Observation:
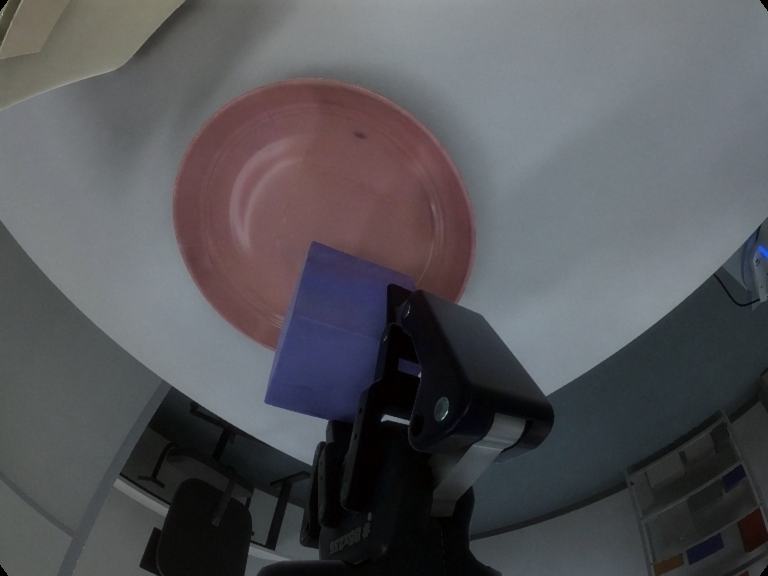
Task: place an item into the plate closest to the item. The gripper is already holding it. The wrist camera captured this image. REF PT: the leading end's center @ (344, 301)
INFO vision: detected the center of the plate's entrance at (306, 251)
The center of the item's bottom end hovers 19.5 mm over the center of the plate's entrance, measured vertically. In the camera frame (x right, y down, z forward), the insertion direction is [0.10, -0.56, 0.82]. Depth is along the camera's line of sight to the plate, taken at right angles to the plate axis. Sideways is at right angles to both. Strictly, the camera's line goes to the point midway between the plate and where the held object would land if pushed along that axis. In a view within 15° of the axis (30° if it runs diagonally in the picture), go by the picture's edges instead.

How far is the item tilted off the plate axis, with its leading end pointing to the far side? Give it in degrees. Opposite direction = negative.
+4
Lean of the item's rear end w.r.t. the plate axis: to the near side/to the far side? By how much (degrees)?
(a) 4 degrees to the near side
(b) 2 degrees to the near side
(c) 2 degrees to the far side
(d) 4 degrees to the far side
a
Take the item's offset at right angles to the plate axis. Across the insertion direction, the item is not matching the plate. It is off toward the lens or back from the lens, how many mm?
Back from the lens, 7.1 mm.
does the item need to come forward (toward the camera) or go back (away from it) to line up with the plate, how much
forward, 7.1 mm
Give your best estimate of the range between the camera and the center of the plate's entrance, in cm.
19.9 cm
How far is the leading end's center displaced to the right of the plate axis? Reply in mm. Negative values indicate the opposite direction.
+32.9
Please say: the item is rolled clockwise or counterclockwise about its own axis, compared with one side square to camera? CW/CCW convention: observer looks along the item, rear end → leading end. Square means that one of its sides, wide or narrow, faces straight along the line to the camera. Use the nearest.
clockwise
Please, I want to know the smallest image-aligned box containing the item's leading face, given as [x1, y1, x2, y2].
[282, 239, 414, 350]
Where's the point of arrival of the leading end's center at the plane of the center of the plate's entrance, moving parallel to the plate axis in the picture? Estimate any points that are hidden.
(350, 282)
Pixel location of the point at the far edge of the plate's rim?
(269, 348)
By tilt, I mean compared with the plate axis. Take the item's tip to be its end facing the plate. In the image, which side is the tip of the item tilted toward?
Left
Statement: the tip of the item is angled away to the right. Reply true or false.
false
